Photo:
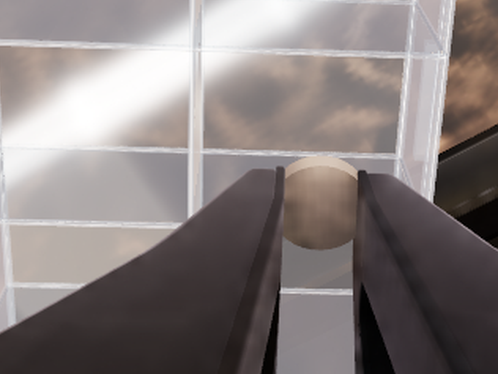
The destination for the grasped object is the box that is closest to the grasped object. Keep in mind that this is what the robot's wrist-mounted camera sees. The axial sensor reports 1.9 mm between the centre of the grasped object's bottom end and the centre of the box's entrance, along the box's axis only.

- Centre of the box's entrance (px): [313, 143]
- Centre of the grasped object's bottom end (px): [319, 192]
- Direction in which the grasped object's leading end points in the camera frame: [0.00, -0.35, 0.94]
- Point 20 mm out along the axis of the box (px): [324, 237]
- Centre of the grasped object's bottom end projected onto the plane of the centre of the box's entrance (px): [318, 184]
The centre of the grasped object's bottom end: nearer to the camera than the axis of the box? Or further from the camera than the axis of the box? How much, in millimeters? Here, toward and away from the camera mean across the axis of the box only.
Further, 5.9 mm
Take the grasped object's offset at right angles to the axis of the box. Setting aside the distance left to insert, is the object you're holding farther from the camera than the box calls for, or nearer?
Farther
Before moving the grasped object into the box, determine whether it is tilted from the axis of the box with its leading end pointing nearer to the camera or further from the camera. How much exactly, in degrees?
Nearer, 1°
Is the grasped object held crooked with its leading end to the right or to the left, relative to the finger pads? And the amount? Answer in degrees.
Left, 2°
